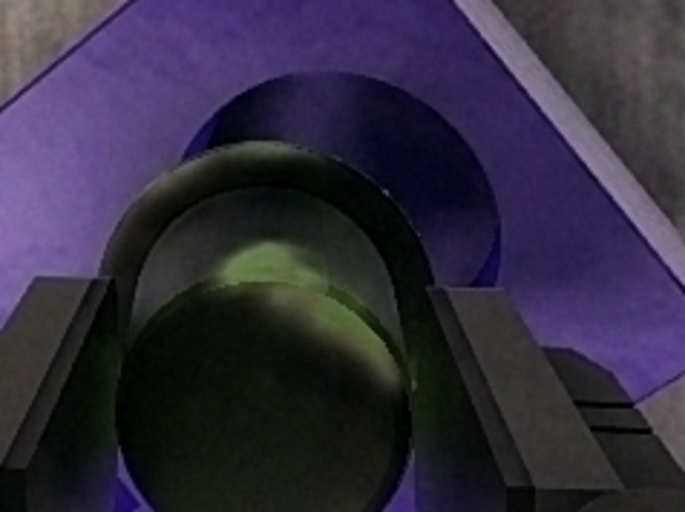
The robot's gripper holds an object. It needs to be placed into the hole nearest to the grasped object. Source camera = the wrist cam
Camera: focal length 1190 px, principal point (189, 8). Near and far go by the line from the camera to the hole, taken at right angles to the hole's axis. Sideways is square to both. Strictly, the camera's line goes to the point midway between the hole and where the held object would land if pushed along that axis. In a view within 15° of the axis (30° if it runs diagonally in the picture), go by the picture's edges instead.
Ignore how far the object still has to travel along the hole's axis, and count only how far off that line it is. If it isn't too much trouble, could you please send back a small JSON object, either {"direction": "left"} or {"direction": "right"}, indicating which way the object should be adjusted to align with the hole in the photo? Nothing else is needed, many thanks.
{"direction": "right"}

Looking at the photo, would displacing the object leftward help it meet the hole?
No

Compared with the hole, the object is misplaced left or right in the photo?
Left

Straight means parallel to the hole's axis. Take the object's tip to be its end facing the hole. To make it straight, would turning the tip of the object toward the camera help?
Yes

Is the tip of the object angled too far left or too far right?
Too far left

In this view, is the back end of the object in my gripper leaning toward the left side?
No

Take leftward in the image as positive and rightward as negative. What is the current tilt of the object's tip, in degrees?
8°

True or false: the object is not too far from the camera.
False

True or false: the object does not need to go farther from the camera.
True

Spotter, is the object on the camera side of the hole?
No
